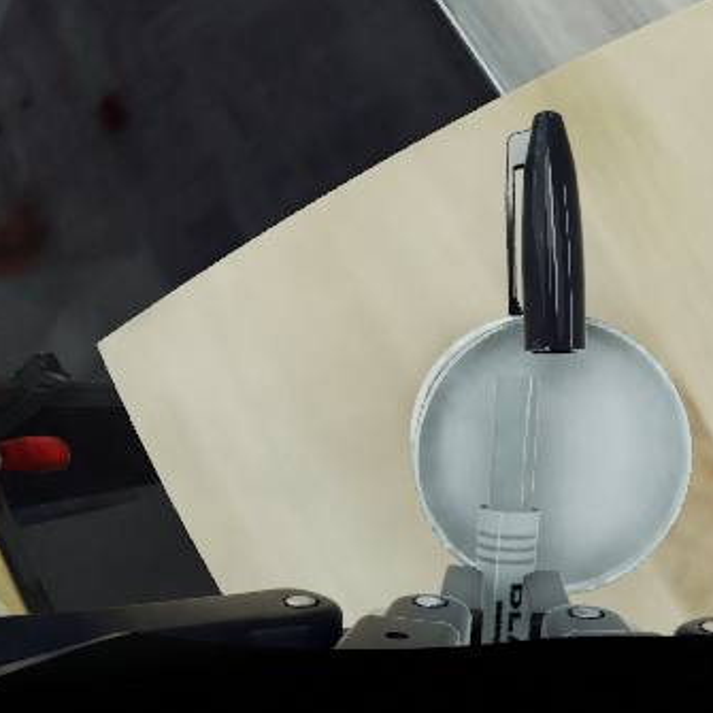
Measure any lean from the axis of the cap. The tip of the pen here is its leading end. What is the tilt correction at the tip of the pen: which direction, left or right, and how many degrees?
Left, 4°
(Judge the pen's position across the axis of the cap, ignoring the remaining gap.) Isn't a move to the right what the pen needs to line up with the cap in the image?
Yes
